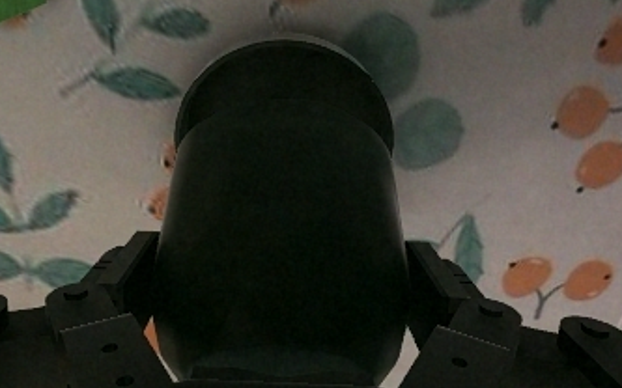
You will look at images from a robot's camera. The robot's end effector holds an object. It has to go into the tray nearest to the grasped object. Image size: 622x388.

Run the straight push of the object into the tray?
Not yet. Tilt the object's rear end 16° toward the camera, pivoting on its leading end. Shift the object 4 mm toward the camera. Then push it straight in.
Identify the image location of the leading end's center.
(282, 184)
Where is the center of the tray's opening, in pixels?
(283, 147)
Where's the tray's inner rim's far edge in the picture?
(282, 232)
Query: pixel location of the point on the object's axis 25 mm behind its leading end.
(281, 243)
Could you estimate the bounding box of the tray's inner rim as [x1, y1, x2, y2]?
[179, 46, 388, 232]
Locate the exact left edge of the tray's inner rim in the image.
(179, 146)
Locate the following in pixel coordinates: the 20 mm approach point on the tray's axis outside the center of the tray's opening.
(283, 174)
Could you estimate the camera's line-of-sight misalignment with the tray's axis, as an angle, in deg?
27
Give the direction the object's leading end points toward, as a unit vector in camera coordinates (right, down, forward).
[0.03, -0.67, 0.75]
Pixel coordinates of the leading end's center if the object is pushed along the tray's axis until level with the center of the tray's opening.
(282, 158)
